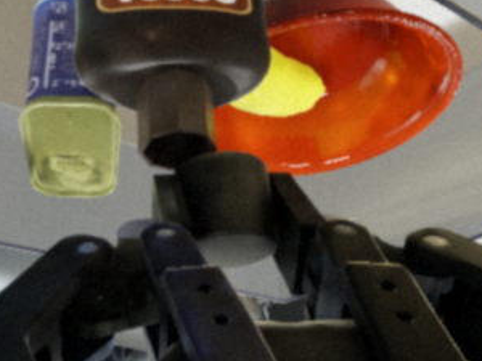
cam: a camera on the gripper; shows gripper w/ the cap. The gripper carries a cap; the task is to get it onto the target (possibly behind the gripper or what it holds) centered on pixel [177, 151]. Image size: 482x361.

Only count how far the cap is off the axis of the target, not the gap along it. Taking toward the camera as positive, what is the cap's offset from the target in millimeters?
-4.1 mm
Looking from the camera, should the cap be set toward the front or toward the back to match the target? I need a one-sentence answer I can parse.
It should be set toward the front.
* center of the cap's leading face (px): (218, 175)
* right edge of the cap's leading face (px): (267, 171)
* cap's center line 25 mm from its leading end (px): (226, 249)
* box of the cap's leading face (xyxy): [171, 150, 267, 197]
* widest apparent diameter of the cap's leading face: 96 px
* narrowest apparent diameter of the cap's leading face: 46 px
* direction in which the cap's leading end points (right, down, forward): [-0.01, -0.89, 0.46]
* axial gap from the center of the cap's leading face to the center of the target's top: 7.8 mm
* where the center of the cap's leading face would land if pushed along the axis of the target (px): (216, 154)
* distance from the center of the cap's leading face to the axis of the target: 13.0 mm
